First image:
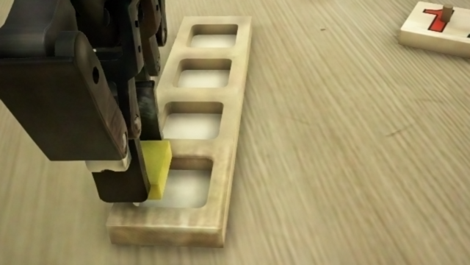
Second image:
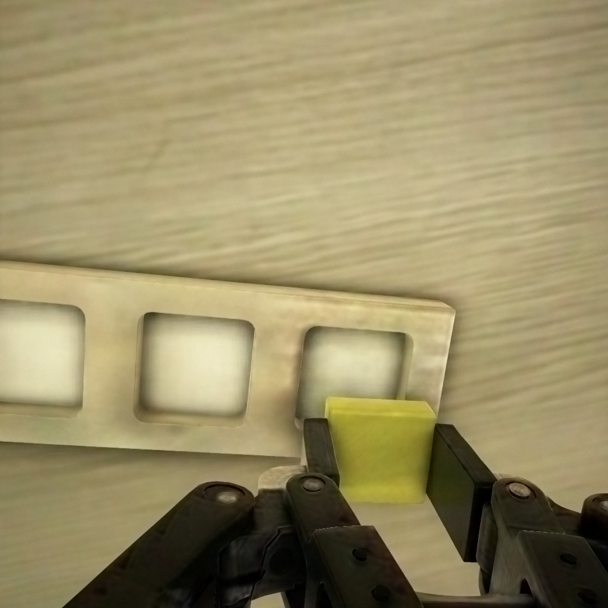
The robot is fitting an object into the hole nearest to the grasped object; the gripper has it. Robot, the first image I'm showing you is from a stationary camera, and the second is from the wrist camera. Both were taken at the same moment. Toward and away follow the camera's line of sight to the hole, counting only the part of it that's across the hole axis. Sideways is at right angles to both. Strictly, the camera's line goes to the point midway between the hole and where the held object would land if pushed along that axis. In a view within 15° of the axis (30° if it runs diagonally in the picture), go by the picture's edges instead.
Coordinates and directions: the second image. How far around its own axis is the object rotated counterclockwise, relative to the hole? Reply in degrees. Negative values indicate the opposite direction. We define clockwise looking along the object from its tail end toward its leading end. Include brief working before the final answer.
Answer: Across its leading end, its midline runs from [321, 439] to [421, 443]
Matched to the hole, that would run from [322, 438] to [421, 445]
So it's rolled about 2° counterclockwise
So: 2
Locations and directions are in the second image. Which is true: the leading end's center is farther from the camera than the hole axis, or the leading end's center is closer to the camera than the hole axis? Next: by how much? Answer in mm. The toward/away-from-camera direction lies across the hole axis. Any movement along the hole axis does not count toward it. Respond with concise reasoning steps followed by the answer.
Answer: The second image: leading end at [371, 441], hole at [353, 383]
The first image: leading end at [137, 177], hole at [174, 180]
Let g be the gap along the axis, d the offset away from the second image's camera, and s the offset to the right in the second image
s ≈ -3.2 mm
In the second image it looks 18.7 mm out along the axis: 0.39 g + 0.92 d + 0.02 s = 18.7
In the first image it looks 4.9 mm out along the axis: 0.73 g - 0.18 d - 0.66 s = 4.9
Solving: g = 8.0 mm, d = 17.0 mm
So: Farther, 17.0 mm
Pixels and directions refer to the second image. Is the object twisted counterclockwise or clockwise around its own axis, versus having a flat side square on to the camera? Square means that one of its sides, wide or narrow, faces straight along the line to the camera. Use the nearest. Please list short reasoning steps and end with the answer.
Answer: Across its leading end, its midline runs from [321, 439] to [421, 443]
Square to the camera, that would run from [325, 460] to [418, 423]
So it's rolled about 26° clockwise
So: Clockwise
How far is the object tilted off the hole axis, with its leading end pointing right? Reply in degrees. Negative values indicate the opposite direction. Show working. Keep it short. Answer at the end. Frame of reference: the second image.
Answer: Leading end at [371, 441]
10 mm back along its center line: [378, 457]
If it were straight, that would be at [379, 457]
The difference has a component of 1.0 px left
At about 3.38 px/mm, that's 1.0 / 3.38 = 0.3 mm
Its tail end leans asin(0.3 / 10) = 2° that way, so its leading end points right
So: 2
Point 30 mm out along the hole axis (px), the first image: [166, 134]
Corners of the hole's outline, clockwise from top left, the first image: [147, 156], [214, 157], [205, 208], [130, 206]
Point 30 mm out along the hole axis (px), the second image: [374, 423]
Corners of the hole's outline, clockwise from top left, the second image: [305, 324], [415, 333], [399, 438], [292, 432]
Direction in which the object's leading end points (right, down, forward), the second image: [-0.06, -0.21, 0.97]
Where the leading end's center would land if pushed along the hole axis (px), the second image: [366, 431]
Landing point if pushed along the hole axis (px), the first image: [140, 189]
